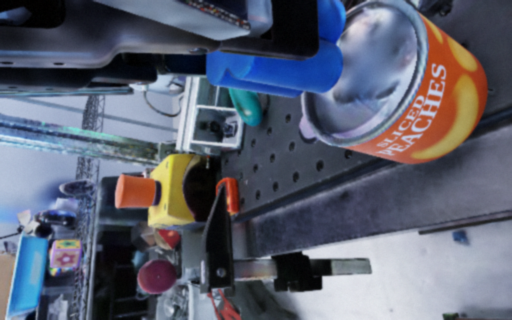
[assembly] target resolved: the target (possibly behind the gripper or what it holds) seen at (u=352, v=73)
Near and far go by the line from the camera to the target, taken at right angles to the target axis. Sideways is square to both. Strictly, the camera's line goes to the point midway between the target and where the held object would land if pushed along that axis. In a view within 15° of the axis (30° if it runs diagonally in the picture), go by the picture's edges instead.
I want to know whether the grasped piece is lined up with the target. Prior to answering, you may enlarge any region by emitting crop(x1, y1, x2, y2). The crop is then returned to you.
crop(240, 0, 490, 250)
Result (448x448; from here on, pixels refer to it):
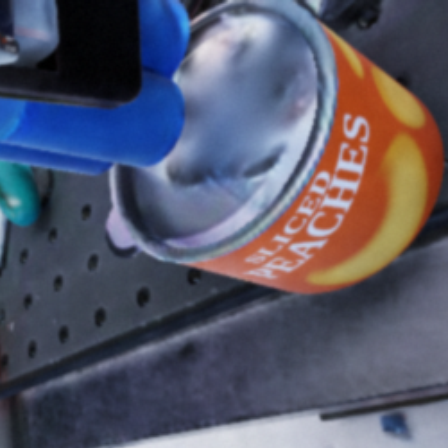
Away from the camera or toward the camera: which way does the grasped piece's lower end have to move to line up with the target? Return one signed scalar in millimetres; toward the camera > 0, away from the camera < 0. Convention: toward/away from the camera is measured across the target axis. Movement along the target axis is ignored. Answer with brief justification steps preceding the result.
Leading end at [126, 92], target at [200, 132]
Gap along the axis ≈ 19.1 mm
Pushed straight in, it lands at [179, 118]
Its miss has a component of 25.0 px away from the camera
Scale that way ≈ 2.82 px/mm
Offset = 25.0 / 2.82 = 8.9 mm
Final answer: 8.9
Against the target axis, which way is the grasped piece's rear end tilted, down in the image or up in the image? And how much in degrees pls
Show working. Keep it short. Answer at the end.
Leading end at [126, 92]
10 mm back along its center line: [94, 84]
If it were straight, that would be at [94, 77]
The difference has a component of 5.8 px down in the image
At about 4.74 px/mm, that's 5.8 / 4.74 = 1.2 mm
Its rear end leans asin(1.2 / 10) = 7° that way, so its leading end points up in the image
Final answer: down, 7°
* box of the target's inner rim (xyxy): [117, 12, 317, 247]
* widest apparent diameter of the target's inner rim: 255 px
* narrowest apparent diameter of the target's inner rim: 173 px
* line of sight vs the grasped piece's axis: 49°
